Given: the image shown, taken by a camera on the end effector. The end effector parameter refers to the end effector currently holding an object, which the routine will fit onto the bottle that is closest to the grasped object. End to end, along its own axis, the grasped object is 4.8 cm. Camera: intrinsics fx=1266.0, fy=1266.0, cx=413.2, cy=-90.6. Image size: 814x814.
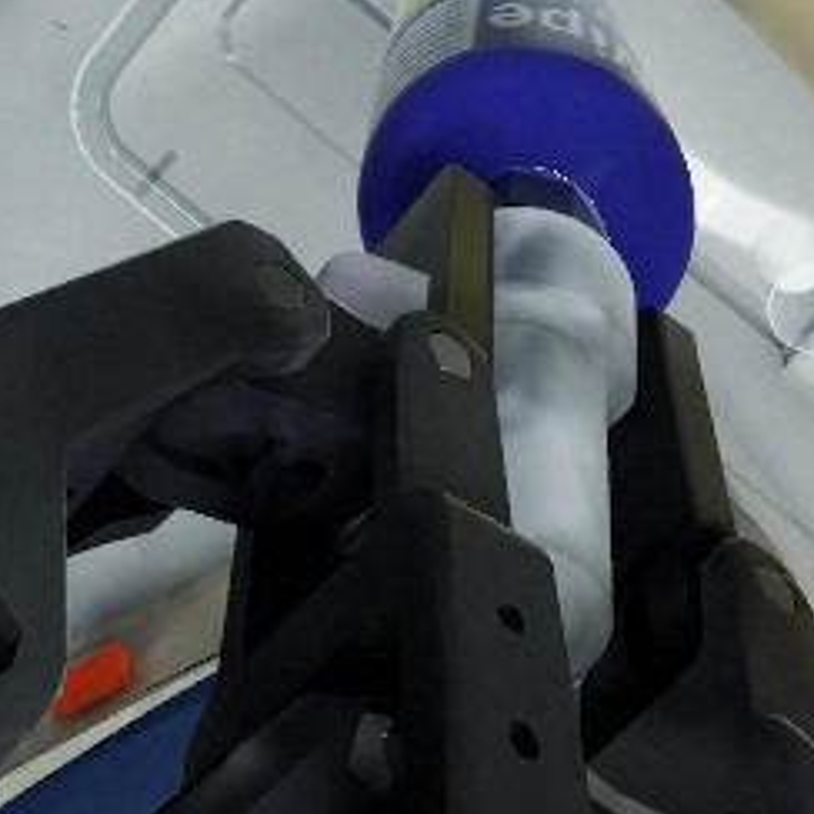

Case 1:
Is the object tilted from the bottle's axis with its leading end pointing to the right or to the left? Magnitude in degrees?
right, 1°
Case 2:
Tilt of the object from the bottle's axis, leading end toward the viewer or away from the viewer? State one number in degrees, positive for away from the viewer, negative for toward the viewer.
-12
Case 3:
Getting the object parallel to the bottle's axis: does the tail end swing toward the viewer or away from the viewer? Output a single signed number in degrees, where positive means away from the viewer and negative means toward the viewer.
-12
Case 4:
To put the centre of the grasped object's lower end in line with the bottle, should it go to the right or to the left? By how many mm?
left, 1 mm
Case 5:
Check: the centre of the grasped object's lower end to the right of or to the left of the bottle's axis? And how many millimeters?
right, 1 mm
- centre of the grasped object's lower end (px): [526, 296]
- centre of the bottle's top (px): [523, 281]
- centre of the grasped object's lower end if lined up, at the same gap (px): [522, 296]
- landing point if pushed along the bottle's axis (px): [527, 281]
